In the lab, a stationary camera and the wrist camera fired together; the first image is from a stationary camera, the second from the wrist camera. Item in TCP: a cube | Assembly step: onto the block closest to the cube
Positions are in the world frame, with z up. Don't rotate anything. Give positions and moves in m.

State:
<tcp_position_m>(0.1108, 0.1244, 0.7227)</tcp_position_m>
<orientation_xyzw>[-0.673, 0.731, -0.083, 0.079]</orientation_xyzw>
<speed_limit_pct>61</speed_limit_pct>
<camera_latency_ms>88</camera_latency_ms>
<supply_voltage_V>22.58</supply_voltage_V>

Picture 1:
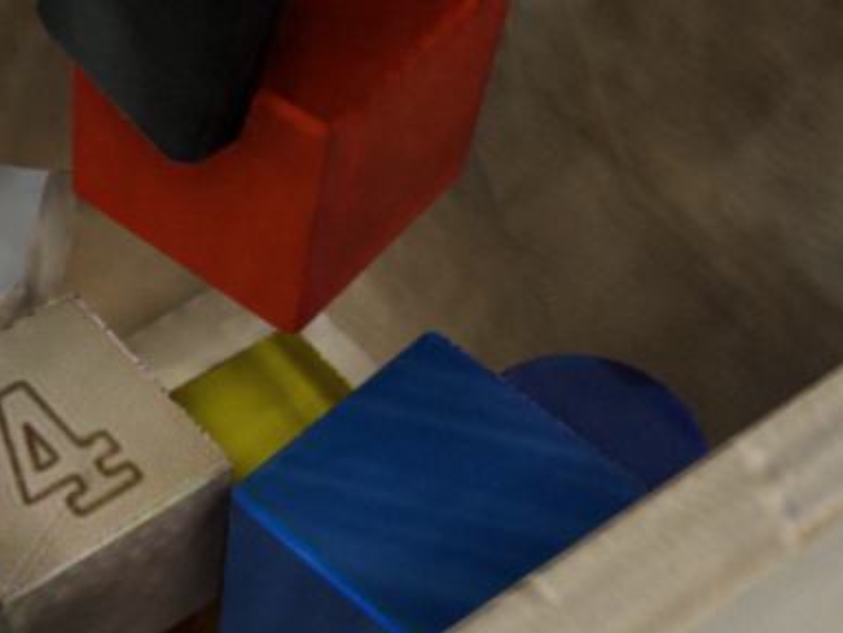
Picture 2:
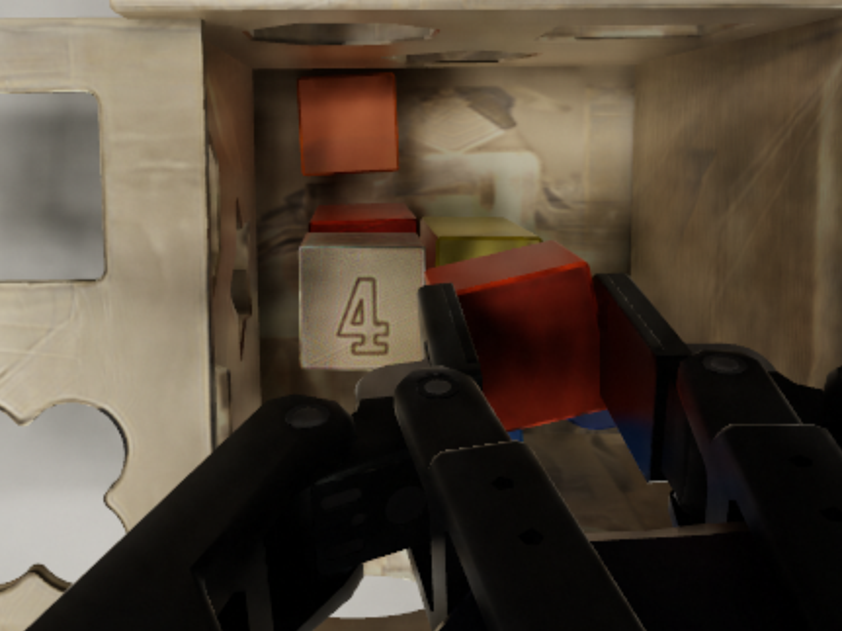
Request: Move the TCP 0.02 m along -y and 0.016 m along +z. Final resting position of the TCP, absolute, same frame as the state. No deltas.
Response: (0.1108, 0.1044, 0.7387)

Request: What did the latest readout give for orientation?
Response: [-0.673, 0.731, -0.083, 0.079]
